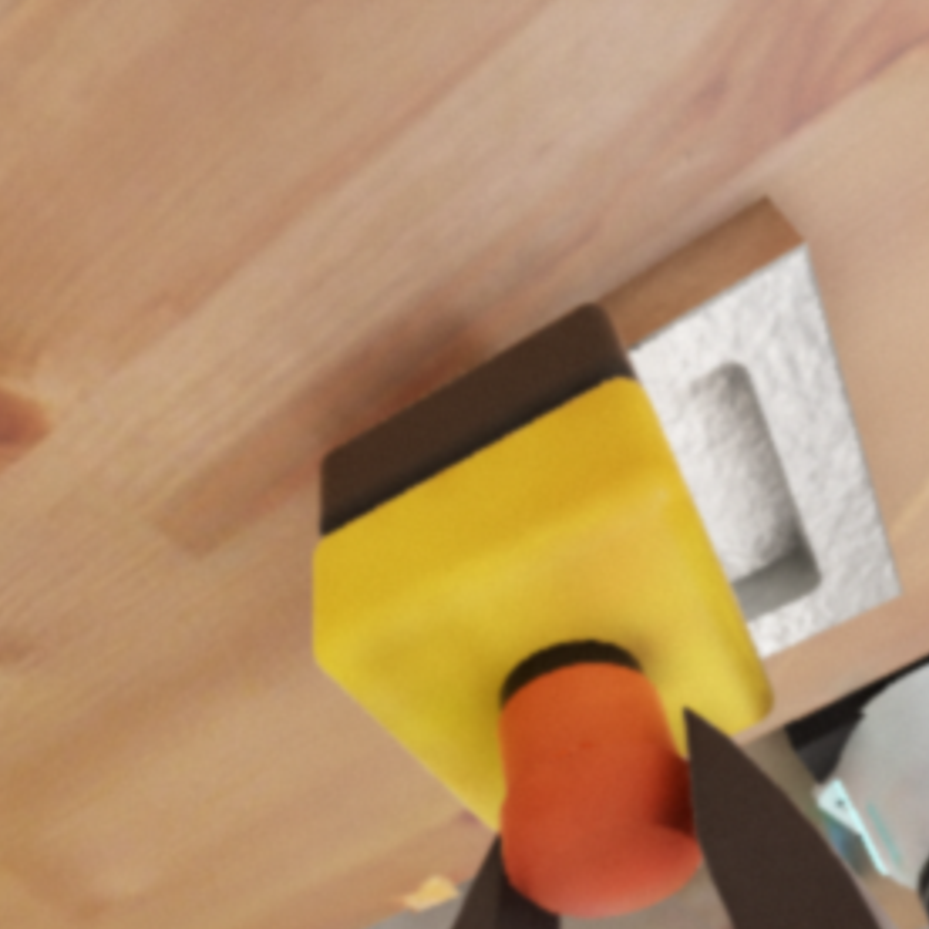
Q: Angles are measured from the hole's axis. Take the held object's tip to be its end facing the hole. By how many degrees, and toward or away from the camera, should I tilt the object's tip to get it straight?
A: 5 degrees, away from the camera.

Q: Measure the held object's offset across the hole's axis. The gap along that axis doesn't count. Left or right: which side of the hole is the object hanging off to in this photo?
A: left

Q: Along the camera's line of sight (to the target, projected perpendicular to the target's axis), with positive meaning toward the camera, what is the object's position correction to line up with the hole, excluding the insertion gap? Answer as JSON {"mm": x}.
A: {"mm": -31.5}

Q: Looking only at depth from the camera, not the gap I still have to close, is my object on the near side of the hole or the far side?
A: It's on the near side.

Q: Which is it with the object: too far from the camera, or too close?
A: Too close to the camera, 31.5 mm.
